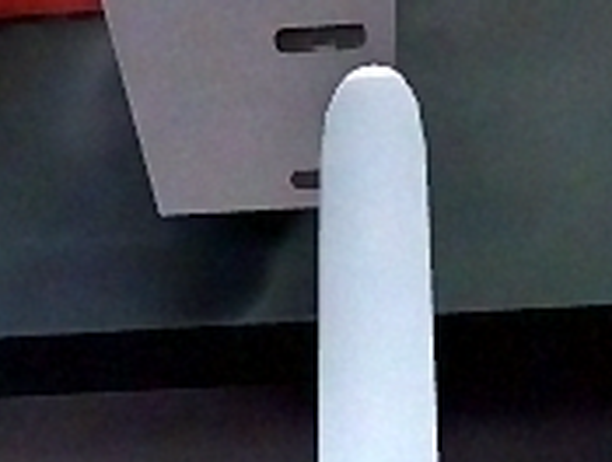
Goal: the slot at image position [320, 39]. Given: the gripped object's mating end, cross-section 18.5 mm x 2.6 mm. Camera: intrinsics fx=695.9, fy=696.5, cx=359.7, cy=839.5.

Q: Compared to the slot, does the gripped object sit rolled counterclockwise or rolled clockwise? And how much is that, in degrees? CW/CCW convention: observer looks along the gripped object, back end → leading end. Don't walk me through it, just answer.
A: counterclockwise, 1 degree

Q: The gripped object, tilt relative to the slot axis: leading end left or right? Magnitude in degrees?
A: left, 1 degree

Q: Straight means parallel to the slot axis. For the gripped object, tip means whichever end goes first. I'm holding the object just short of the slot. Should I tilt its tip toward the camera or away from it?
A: Away from the camera.

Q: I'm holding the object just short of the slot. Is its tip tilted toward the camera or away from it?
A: Toward the camera.

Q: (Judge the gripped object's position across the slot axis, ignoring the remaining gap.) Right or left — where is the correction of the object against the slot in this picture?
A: Left
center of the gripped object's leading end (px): (371,73)
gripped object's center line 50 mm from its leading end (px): (375,258)
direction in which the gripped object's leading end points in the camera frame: [-0.01, -0.97, 0.25]
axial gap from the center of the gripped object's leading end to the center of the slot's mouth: 13.0 mm
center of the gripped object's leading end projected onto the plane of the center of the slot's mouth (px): (371,36)
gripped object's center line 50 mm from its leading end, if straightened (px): (373,237)
